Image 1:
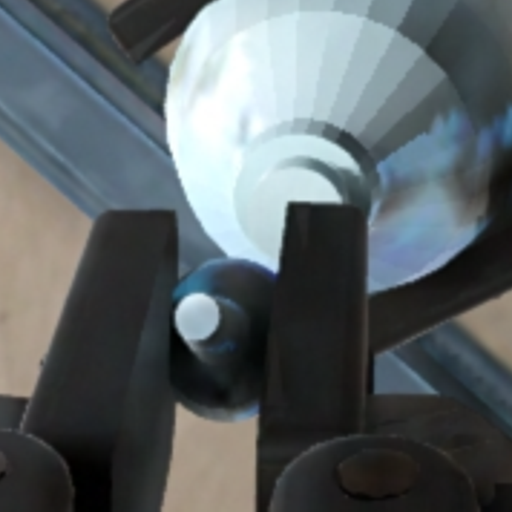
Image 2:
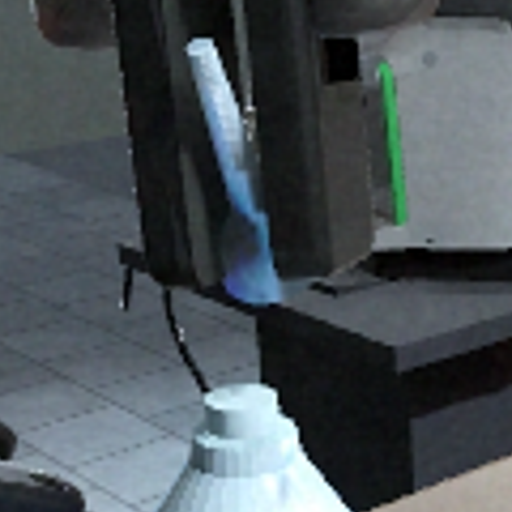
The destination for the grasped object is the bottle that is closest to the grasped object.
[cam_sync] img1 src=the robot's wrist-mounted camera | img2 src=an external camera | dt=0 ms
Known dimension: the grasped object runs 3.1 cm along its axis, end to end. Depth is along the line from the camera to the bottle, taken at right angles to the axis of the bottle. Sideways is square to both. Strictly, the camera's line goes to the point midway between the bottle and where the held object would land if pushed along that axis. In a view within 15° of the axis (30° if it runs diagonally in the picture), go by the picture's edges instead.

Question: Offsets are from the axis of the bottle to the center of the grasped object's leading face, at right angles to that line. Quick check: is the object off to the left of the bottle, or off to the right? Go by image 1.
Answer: It's off to the left.
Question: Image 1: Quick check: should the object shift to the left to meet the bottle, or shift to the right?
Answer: It should shift to the right.
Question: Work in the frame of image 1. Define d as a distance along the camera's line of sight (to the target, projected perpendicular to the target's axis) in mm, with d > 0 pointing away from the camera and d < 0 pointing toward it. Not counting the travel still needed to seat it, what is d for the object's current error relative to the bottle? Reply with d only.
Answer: 6.7
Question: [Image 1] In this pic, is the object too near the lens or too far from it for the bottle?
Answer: Too far
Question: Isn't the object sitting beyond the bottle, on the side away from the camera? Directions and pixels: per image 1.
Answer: Yes
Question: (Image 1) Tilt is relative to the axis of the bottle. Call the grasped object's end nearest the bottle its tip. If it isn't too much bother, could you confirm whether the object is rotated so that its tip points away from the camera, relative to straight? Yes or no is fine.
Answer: Yes
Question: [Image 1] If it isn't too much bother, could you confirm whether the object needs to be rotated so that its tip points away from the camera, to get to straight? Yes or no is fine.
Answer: No
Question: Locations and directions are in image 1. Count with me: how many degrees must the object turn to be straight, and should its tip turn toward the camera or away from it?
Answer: 24 degrees, toward the camera.
